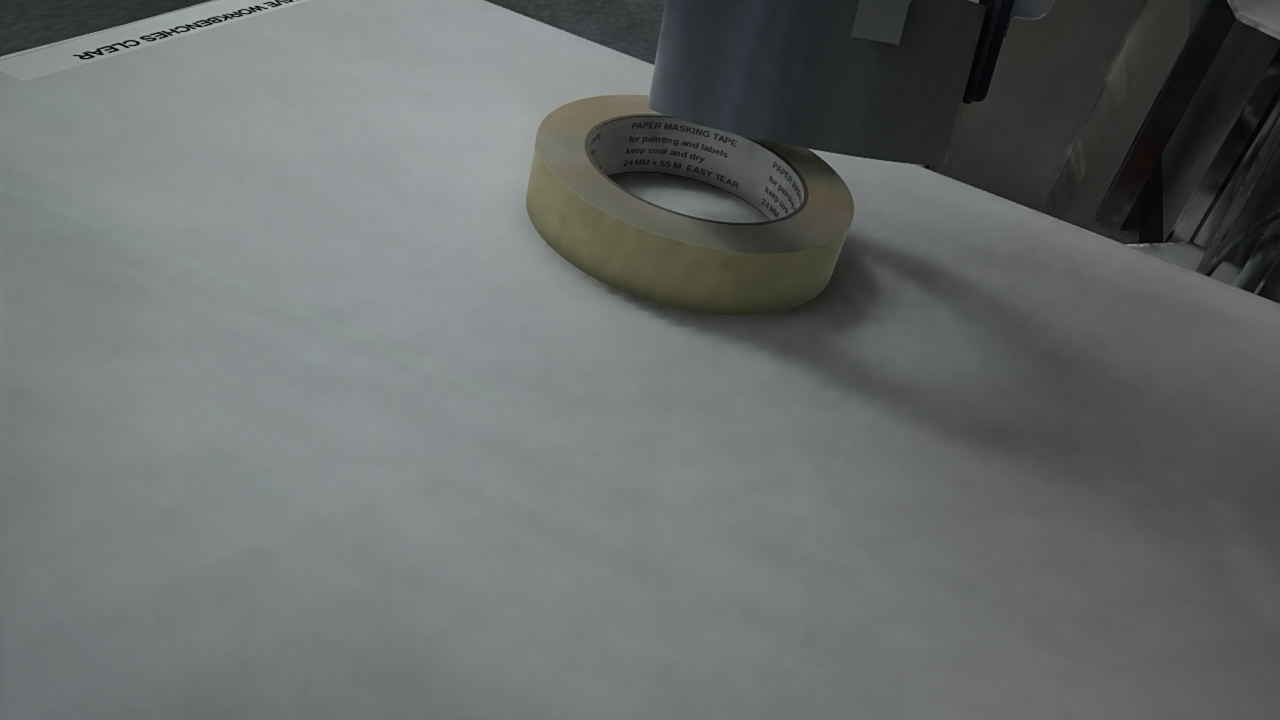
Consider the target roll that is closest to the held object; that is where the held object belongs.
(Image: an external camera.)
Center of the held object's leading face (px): (795, 132)
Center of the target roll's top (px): (697, 165)
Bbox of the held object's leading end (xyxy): [648, 103, 945, 165]
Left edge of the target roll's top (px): (541, 119)
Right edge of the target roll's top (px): (855, 211)
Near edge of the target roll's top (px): (669, 238)
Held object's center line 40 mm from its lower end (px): (821, 9)
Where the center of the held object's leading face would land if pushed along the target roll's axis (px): (775, 192)
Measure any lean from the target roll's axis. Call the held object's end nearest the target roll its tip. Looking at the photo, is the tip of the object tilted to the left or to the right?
To the right.
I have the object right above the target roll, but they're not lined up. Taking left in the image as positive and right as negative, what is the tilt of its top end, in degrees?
5.5°
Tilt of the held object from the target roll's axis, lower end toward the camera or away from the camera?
Toward
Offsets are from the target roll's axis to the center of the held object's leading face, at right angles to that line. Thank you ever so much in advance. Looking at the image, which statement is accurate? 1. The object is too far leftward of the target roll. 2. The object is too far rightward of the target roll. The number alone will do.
2
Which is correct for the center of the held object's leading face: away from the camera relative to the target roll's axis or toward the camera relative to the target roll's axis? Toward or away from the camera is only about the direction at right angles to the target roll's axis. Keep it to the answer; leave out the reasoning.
Toward
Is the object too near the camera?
Yes
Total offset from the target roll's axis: 29 mm
